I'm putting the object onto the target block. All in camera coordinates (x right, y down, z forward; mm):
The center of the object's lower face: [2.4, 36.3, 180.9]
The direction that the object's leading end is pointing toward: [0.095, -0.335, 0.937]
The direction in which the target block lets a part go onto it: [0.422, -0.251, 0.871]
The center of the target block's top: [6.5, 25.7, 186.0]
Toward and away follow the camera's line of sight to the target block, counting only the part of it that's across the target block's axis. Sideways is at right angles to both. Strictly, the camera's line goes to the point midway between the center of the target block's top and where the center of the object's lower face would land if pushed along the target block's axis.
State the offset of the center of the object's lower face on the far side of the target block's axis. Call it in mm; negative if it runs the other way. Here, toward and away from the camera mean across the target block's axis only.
7
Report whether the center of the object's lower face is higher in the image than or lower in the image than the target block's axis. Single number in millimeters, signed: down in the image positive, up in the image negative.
5
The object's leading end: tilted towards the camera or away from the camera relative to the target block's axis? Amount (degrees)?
9.9 degrees away
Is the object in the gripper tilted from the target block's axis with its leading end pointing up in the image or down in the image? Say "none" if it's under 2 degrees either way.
up
